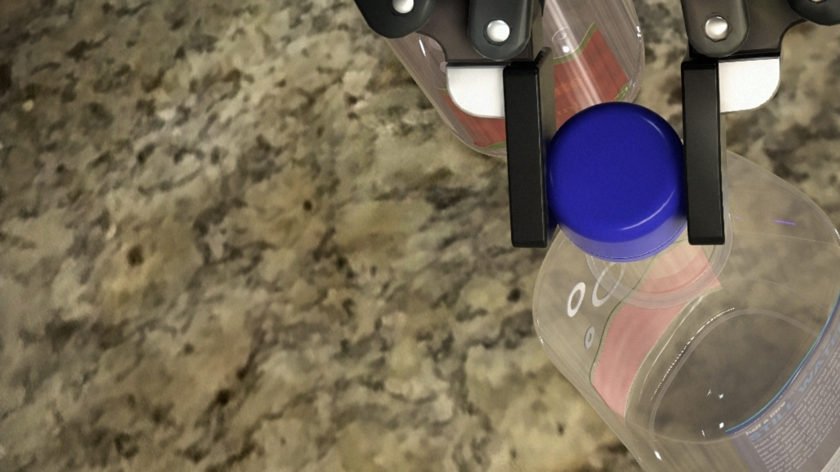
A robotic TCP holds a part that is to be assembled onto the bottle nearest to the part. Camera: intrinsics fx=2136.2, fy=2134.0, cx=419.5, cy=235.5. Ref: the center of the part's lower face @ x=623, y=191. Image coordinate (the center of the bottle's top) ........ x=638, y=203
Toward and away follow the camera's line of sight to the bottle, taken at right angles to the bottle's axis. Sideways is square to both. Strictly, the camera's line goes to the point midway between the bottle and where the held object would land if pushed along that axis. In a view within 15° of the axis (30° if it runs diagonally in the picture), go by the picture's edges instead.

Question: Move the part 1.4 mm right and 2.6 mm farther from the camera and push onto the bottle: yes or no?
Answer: No. That move goes the wrong way. Tilt the part's tail end 8.3° farther from the camera, pivoting on its leading end. Shift the part 1.4 mm right and 2.6 mm closer to the camera. Then guide it straight on.
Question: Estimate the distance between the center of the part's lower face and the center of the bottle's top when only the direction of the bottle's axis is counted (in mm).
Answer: 3.1
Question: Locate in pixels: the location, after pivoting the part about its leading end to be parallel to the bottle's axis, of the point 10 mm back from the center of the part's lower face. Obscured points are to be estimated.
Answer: x=613, y=174
